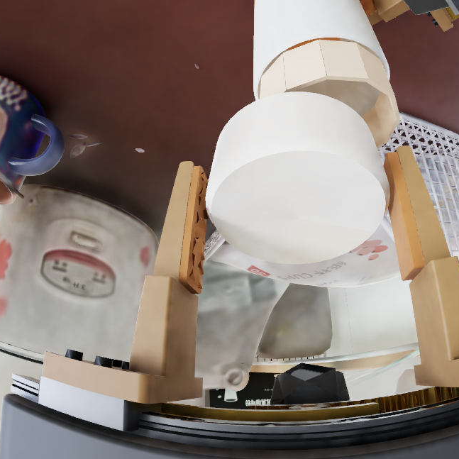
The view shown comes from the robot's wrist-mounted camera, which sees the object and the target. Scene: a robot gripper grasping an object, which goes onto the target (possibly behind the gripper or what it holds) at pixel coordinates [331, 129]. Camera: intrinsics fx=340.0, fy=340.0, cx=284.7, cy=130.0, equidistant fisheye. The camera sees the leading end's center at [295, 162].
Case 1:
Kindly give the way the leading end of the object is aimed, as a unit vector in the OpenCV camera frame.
[-0.01, -0.59, 0.81]
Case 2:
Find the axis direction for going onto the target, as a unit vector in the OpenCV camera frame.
[-0.06, -0.77, 0.63]
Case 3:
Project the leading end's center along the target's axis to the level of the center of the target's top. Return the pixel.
[293, 137]
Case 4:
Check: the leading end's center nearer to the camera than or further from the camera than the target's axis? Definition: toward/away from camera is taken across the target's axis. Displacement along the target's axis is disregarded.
further
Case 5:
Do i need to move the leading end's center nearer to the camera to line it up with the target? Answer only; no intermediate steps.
yes
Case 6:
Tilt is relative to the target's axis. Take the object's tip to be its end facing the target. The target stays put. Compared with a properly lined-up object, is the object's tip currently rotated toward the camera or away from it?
The tip is rotated 15° away from the camera.
